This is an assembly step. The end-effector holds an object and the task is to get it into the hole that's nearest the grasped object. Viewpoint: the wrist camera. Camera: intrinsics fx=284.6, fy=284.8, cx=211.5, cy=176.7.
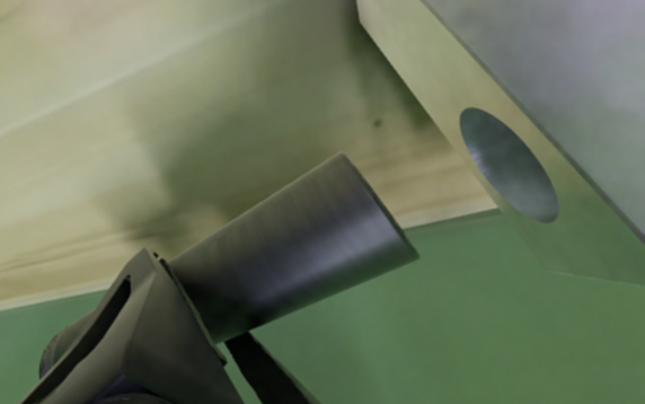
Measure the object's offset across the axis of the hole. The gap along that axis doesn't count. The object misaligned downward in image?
No
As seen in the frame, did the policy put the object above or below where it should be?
Above
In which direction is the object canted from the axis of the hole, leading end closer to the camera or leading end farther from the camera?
closer
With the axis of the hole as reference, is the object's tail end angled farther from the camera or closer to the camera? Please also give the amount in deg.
3 degrees farther
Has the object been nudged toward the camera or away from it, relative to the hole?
Toward it
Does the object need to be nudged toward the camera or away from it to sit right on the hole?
Away from it
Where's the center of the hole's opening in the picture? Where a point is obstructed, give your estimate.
(501, 163)
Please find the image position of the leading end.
(379, 200)
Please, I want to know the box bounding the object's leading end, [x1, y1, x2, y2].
[342, 150, 422, 257]
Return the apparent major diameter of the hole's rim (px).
143
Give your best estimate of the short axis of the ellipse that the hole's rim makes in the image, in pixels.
52
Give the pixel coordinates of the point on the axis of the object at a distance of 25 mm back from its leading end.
(297, 243)
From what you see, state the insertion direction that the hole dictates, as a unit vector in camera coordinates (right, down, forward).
[0.80, -0.44, -0.40]
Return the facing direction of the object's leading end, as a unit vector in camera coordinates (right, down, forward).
[0.73, -0.55, -0.41]
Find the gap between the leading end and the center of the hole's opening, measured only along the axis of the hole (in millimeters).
29.3
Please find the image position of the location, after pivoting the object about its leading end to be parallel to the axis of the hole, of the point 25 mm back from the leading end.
(292, 234)
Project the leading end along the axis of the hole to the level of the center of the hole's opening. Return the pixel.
(518, 145)
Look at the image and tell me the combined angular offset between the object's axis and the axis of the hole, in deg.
7
